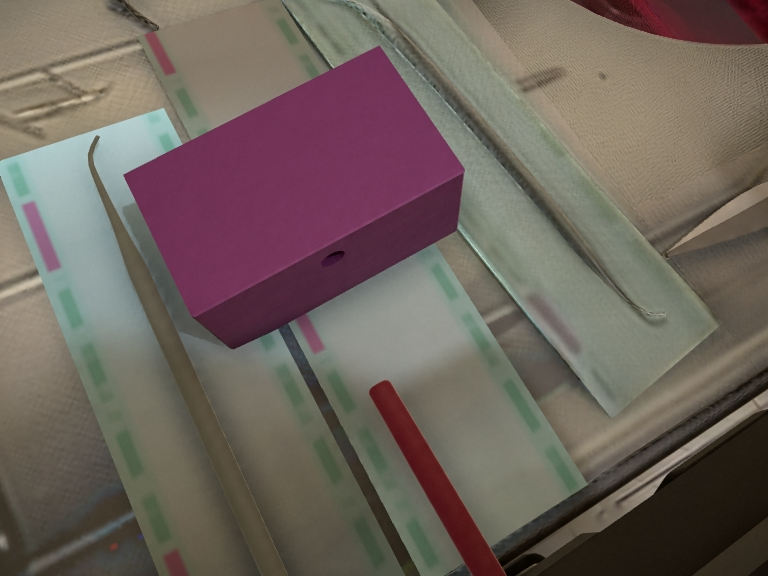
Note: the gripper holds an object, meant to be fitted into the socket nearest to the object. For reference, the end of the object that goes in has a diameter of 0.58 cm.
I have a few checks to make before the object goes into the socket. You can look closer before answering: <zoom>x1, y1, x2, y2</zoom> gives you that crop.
<zoom>160, 180, 510, 530</zoom>
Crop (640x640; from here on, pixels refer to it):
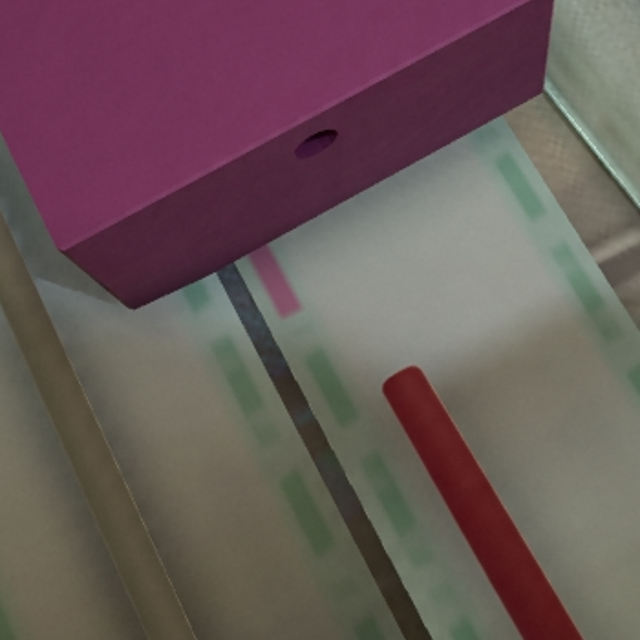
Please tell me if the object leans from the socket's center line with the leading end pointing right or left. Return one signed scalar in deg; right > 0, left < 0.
-1
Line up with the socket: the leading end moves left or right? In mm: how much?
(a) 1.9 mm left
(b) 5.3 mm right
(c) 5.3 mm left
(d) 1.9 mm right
b
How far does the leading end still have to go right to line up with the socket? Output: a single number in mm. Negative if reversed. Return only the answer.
5.3
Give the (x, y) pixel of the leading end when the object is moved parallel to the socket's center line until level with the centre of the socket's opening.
(277, 159)
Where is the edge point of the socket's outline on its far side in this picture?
(320, 152)
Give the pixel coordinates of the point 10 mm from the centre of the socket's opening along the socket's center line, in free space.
(352, 207)
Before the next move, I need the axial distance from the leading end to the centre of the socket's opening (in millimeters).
31.8
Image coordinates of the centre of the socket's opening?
(315, 144)
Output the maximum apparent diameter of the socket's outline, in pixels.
50
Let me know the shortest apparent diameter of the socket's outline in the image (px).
19
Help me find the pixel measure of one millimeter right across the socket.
7.7
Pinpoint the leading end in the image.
(398, 375)
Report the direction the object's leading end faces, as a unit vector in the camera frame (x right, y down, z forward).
[-0.50, -0.81, 0.29]
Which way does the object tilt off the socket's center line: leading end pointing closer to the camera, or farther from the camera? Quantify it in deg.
1 deg closer
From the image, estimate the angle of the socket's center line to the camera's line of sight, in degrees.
68
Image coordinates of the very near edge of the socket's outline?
(311, 135)
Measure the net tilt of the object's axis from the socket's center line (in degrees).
1
